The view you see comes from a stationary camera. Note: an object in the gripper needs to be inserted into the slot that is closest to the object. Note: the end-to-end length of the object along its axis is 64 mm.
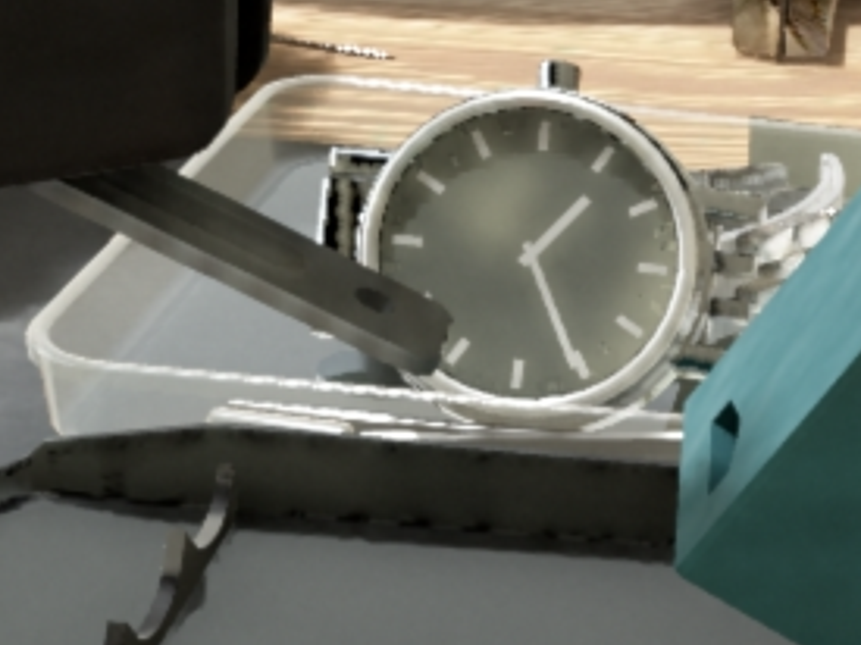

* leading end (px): x=443, y=345
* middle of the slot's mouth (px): x=724, y=440
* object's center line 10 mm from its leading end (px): x=264, y=257
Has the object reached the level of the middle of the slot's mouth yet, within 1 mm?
no
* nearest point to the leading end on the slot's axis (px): x=491, y=294
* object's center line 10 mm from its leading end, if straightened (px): x=273, y=243
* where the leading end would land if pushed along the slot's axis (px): x=673, y=483
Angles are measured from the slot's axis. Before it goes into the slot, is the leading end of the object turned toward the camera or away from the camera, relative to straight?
toward
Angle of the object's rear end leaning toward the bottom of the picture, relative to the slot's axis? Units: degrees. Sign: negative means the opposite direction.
5
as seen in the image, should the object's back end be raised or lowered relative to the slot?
it should be raised.
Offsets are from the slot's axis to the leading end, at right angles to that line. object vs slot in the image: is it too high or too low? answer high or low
low
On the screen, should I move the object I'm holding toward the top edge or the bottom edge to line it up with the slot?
top
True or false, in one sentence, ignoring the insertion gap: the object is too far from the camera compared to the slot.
True, it is too far from the camera.
